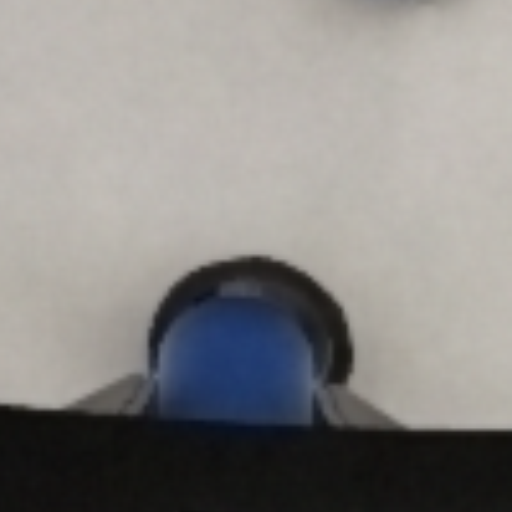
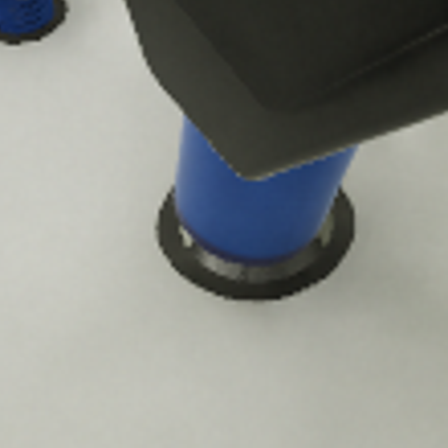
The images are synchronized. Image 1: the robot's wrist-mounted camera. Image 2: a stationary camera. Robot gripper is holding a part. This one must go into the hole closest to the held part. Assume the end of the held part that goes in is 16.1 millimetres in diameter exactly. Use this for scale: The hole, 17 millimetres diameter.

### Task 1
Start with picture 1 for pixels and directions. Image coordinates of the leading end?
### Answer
(235, 362)

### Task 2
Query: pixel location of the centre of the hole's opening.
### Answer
(251, 354)

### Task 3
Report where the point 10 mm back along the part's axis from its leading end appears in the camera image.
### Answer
(233, 398)

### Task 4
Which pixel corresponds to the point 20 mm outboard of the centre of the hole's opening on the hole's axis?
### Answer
(252, 386)

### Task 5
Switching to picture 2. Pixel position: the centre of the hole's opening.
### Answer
(256, 218)

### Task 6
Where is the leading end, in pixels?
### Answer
(249, 200)

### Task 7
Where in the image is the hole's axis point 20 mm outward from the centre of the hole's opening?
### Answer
(255, 76)

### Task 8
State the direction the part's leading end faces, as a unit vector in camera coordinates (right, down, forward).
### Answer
[-0.14, 0.43, 0.89]

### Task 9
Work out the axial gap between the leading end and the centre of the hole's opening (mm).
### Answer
4.7 mm

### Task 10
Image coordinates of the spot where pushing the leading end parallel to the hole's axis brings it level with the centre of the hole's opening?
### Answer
(249, 228)

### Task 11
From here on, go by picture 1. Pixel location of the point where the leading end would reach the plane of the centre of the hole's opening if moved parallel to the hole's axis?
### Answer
(236, 355)

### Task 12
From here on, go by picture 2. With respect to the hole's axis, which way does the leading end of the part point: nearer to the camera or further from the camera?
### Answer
Further

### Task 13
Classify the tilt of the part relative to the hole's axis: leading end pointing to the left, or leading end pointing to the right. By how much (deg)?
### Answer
Left, 10°

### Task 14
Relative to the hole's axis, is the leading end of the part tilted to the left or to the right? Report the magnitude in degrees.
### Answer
Left, 10°

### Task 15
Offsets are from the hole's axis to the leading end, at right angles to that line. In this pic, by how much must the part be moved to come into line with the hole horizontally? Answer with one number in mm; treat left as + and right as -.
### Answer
-0.8 mm

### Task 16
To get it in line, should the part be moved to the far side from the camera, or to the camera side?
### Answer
To the far side from the camera, 1.5 mm.

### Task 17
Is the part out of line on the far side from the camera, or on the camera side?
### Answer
On the camera side, 1.5 mm.

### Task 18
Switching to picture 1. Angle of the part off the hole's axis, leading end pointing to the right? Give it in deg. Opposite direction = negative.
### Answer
1

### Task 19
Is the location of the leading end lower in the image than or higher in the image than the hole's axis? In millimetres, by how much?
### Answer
Lower, 0.1 mm
